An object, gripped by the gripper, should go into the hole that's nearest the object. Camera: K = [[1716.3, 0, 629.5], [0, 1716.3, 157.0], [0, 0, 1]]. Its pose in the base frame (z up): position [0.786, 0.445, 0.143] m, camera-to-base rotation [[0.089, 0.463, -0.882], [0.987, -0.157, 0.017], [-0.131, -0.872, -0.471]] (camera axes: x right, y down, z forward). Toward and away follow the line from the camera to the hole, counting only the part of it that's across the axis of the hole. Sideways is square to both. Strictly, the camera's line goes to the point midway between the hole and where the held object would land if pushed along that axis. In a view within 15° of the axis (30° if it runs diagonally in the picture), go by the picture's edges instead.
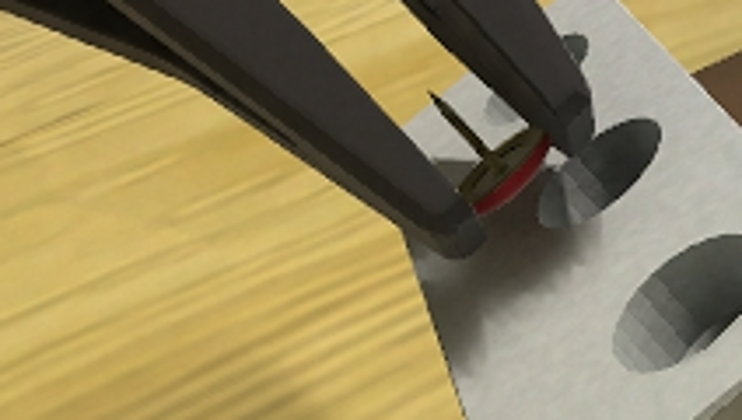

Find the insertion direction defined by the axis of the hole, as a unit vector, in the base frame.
[0.00, 0.47, -0.88]
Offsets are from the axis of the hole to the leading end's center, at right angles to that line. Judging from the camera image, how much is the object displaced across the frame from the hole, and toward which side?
5.9 mm toward the left
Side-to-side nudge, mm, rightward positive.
5.9 mm
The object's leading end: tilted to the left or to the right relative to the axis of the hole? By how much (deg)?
right, 1°
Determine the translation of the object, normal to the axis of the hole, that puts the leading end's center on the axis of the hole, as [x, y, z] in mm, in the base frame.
[-0.2, 5.3, 2.9]
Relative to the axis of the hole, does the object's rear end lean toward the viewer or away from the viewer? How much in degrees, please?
away, 9°
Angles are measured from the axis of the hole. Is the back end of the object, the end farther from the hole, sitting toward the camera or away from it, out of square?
Away from it
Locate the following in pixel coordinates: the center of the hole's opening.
(598,172)
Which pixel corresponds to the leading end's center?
(516,188)
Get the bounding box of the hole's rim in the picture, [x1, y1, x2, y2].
[537, 117, 661, 228]
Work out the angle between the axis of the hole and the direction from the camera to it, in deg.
65°
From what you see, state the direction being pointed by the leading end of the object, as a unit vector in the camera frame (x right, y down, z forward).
[0.63, 0.72, 0.28]
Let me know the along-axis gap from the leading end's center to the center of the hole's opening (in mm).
3.1 mm
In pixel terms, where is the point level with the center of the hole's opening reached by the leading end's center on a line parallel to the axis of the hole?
(539,213)
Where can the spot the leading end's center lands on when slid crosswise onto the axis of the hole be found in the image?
(576,145)
